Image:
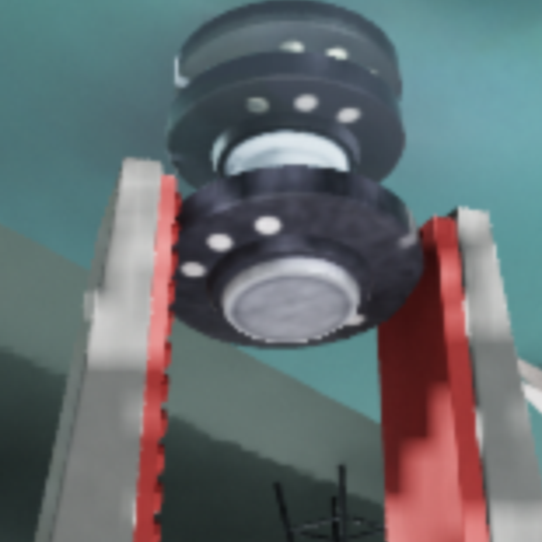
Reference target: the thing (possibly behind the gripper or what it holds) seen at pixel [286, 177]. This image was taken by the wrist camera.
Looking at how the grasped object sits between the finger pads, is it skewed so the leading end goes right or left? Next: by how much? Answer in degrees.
Right, 1 degree

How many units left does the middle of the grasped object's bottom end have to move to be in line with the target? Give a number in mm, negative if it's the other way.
0

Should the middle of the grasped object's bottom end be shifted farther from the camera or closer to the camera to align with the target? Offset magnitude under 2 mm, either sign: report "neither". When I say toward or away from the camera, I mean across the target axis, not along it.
Farther

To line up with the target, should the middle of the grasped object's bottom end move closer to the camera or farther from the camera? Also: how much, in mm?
Farther, 3 mm

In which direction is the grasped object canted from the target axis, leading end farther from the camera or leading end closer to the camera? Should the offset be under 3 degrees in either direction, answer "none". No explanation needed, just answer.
Farther

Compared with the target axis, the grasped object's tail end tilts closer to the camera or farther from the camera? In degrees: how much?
Closer, 8 degrees

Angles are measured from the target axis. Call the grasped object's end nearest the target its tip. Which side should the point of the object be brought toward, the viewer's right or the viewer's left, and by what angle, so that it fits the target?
The viewer's right, 2°

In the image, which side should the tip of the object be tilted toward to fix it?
Right
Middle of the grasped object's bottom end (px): [287, 249]
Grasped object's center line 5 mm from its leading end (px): [289, 279]
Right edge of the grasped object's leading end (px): [418, 242]
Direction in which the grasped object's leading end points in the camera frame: [-0.03, -0.73, 0.68]
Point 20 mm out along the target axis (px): [290, 301]
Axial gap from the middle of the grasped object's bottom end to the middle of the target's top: 14 mm
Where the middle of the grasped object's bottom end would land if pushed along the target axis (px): [284, 167]
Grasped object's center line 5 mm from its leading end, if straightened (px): [288, 282]
